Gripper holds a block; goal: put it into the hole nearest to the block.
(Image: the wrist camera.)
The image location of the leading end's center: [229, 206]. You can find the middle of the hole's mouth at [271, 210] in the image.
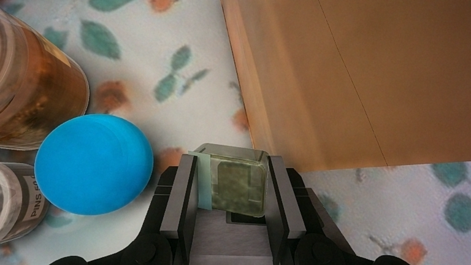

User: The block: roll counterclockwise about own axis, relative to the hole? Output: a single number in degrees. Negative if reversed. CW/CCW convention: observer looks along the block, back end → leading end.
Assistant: -15.5
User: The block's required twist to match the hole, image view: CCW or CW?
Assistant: CCW
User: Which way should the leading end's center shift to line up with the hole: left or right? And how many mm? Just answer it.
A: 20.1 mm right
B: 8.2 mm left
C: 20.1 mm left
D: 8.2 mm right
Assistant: A
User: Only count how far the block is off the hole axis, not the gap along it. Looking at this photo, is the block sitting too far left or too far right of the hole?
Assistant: It's sitting too far left.
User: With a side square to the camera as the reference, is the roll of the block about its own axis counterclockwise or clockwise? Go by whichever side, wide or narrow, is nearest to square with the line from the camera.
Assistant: clockwise
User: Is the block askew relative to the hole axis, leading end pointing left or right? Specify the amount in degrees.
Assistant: right, 2.0°
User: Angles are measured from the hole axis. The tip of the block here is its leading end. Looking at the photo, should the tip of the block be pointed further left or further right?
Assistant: It should be pointed further left.
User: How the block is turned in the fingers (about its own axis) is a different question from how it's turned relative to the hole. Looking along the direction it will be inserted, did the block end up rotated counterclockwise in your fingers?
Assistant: No
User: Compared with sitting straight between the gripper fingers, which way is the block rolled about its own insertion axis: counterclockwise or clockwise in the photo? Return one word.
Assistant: clockwise
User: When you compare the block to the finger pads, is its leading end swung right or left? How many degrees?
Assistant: right, 0.7°
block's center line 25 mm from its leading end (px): [230, 157]
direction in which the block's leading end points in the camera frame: [-0.02, 0.95, 0.30]
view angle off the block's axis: 53.6°
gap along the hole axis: 0.8 mm
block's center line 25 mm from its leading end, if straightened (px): [232, 157]
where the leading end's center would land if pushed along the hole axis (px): [229, 207]
